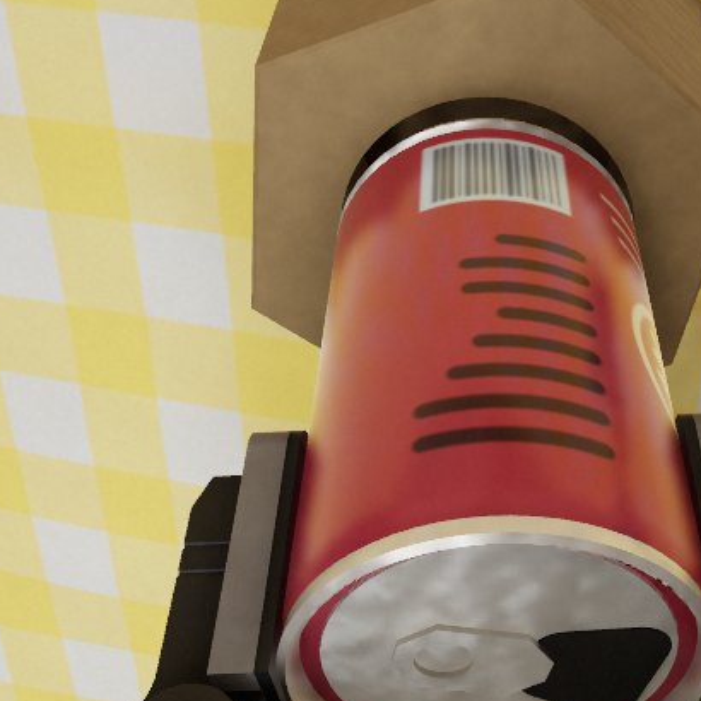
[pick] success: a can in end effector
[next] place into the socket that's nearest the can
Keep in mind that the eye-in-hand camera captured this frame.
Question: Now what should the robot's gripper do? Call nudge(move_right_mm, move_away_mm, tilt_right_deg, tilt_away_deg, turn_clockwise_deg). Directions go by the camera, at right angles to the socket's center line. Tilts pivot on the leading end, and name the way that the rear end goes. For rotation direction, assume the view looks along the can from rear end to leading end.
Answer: nudge(0.2, 3.5, -1, -1, 0)
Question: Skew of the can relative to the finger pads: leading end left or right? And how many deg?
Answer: Left, 0.2°
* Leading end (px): x=487, y=251
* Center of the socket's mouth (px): x=488, y=235
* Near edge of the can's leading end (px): x=486, y=114
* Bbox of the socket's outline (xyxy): [342, 96, 634, 349]
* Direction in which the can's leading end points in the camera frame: [-0.06, -0.71, 0.70]
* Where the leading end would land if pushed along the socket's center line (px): x=487, y=218
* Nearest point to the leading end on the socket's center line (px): x=489, y=268
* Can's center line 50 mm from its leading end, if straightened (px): x=488, y=455
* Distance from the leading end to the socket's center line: 3.5 mm
